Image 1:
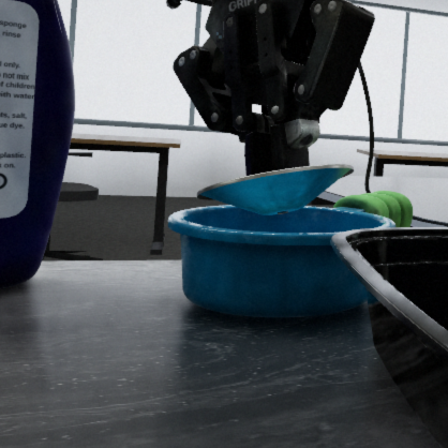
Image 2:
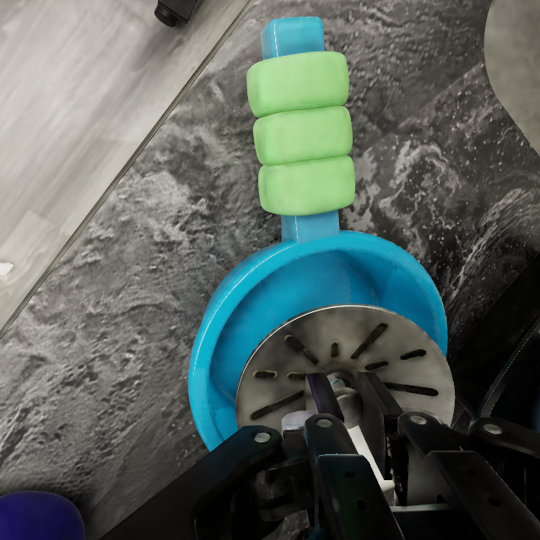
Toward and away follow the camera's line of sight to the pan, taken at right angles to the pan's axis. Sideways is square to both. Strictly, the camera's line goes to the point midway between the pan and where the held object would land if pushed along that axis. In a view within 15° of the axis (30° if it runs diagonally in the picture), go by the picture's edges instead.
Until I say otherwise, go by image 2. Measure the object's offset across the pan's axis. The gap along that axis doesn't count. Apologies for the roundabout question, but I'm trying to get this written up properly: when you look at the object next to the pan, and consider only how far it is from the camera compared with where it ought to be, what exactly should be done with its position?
Move it closer to the camera

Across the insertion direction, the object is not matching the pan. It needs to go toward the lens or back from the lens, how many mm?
Toward the lens, 3.7 mm.

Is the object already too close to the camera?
No

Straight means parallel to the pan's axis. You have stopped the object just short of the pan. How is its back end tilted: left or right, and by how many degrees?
Left, 13°

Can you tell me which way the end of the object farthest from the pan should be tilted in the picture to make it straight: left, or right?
Right

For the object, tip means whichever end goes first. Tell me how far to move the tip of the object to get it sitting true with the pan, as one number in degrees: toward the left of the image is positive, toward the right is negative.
13°
